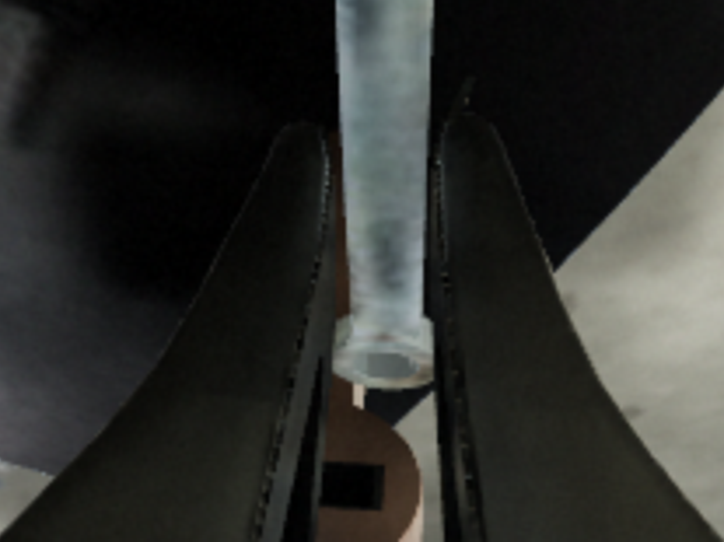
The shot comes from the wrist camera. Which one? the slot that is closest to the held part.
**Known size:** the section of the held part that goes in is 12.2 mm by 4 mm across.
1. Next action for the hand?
Tilt the held part's back end 5.1° away from the camera, pivoting on its leading end. Move the held part 9.2 mm left and 8.9 mm towards the camera. Then push it straight in.

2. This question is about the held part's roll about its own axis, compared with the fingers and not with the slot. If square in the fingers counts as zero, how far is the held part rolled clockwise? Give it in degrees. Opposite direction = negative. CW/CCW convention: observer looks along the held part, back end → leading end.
0.5

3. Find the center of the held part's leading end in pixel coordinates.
[387, 374]

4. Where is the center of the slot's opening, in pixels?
[312, 483]

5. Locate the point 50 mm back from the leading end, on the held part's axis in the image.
[383, 117]

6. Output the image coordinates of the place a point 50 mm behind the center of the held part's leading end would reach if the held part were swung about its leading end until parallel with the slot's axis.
[387, 78]

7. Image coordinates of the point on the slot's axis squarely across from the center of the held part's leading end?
[307, 441]

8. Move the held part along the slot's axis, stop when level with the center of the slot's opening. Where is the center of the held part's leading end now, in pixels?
[387, 419]

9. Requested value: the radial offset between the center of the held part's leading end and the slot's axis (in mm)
12.8 mm
